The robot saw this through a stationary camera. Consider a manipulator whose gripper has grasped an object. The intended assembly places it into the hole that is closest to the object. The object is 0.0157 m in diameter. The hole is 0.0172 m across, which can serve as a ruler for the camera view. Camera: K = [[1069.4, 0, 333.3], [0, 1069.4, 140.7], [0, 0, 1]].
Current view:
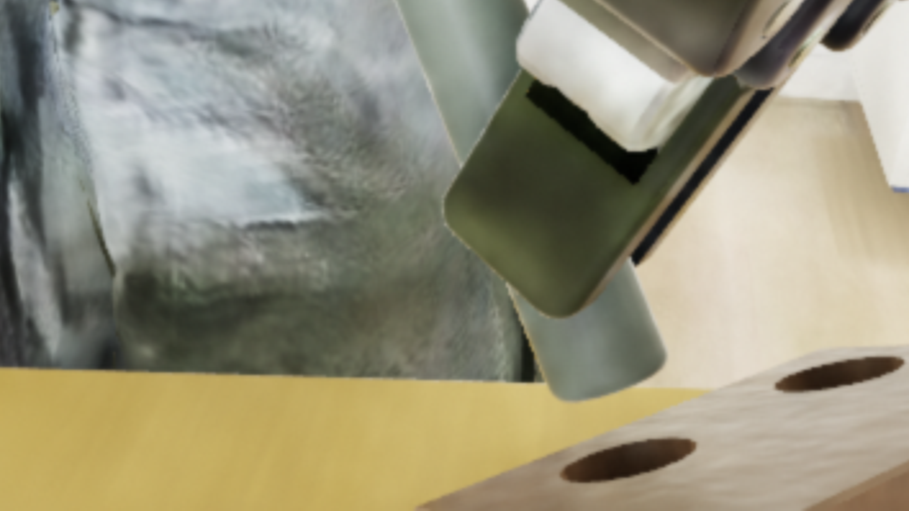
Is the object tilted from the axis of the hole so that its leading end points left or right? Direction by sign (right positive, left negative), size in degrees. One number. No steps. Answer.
5

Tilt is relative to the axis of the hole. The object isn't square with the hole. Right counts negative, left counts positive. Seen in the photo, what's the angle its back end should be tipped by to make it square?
-5°

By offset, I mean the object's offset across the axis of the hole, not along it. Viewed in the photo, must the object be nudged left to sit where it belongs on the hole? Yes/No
Yes

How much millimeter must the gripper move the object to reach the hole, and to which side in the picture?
1.0 mm to the left
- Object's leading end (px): (612, 383)
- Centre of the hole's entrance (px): (627, 459)
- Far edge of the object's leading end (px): (609, 371)
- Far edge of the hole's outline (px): (623, 444)
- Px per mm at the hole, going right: 8.1
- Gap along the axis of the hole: 9.2 mm
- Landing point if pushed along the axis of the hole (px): (634, 454)
